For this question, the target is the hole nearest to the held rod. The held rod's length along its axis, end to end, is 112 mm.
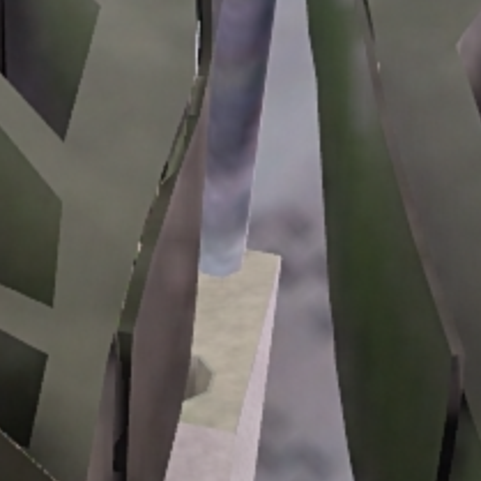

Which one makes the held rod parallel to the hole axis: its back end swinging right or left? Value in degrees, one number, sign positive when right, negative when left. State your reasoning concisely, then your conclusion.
Leading end at (217, 257)
20 mm back along its center line: (237, 86)
If it were straight, that would be at (235, 75)
The difference has a component of 3.4 px right
At about 12.39 px/mm, that's 3.4 / 12.39 = 0.3 mm
Its back end leans asin(0.3 / 20) = 1° that way, so its leading end points left
Answer: -1
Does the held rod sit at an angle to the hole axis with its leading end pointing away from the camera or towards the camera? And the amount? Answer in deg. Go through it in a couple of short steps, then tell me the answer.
Leading end at (217, 257)
20 mm back along its center line: (237, 86)
If it were straight, that would be at (235, 75)
The difference has a component of 10.4 px towards the camera
At about 7.4 px/mm, that's 10.4 / 7.4 = 1.4 mm
Its back end leans asin(1.4 / 20) = 4° that way, so its leading end points away from the camera
Answer: 4 degrees away
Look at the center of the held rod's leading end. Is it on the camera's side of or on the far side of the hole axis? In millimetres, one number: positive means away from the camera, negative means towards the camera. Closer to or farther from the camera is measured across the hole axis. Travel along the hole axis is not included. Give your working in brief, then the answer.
Leading end at (217, 257), hole at (179, 376)
Gap along the axis ≈ 18.0 mm
Pushed straight in, it lands at (204, 399)
Its miss has a component of 20.4 px towards the camera
Scale that way ≈ 7.62 px/mm
Offset = 20.4 / 7.62 = 2.7 mm
Answer: -2.7
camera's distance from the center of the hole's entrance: 18.2 cm
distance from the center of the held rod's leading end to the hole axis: 3.7 mm
